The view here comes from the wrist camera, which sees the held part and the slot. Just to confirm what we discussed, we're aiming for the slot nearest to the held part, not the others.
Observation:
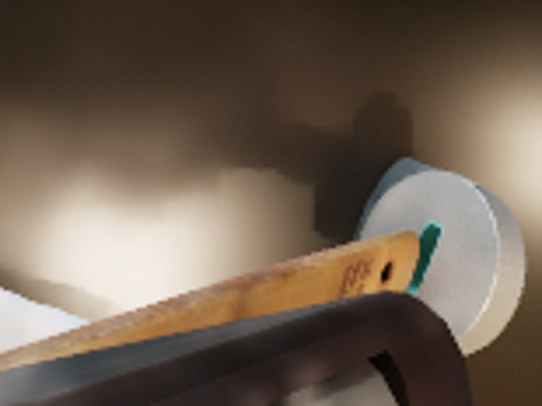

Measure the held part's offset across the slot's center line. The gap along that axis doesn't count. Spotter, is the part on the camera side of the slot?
No

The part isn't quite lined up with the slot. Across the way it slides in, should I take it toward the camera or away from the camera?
toward

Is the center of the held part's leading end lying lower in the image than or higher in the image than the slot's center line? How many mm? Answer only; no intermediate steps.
1.6 mm lower

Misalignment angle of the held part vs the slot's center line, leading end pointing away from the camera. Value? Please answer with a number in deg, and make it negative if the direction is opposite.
10.0
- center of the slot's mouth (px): (421, 256)
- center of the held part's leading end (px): (409, 257)
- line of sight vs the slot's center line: 35.9 deg
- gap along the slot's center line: 1.9 mm
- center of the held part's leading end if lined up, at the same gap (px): (418, 255)
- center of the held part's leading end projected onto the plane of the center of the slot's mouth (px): (412, 258)
